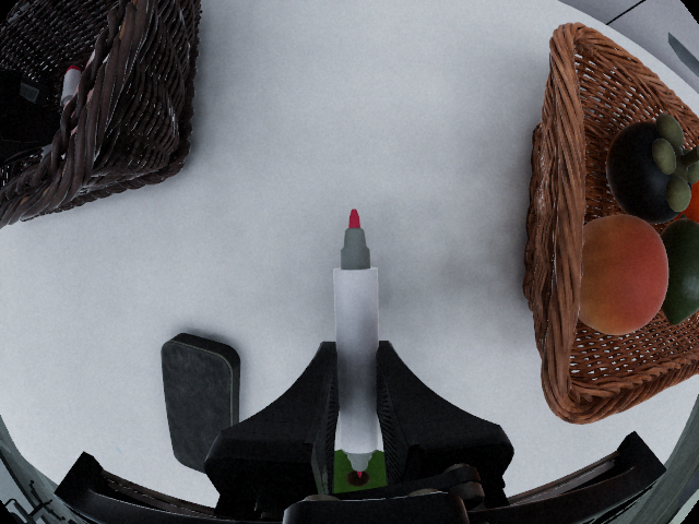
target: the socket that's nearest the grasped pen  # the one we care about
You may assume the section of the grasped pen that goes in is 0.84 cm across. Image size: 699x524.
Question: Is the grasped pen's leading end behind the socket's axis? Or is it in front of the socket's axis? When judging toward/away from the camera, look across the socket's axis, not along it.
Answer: in front

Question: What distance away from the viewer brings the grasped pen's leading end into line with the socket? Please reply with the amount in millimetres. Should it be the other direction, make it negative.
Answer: 4.1

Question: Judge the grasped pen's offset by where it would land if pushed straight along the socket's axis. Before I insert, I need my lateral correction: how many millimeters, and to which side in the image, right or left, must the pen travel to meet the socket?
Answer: 0.9 mm, left

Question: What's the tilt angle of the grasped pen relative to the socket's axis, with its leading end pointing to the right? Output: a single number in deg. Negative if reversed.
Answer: 1

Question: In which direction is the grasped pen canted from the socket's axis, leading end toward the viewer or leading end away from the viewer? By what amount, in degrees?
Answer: toward, 3 deg

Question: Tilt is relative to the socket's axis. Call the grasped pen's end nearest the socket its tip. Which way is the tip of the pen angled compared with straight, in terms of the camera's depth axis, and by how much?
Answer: Toward the camera, 3°

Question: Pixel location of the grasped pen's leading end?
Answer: x=359, y=477

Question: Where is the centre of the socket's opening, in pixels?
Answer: x=357, y=477

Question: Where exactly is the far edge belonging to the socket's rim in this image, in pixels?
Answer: x=358, y=470

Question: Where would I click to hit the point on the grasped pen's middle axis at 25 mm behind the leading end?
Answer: x=359, y=439

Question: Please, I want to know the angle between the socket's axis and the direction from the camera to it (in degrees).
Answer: 42 deg

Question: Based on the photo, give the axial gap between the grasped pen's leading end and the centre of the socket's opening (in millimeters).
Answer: 5.0 mm

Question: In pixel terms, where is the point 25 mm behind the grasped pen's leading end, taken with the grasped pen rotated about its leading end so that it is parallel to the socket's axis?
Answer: x=360, y=441

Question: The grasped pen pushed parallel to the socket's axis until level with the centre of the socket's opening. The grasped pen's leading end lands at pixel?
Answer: x=359, y=483
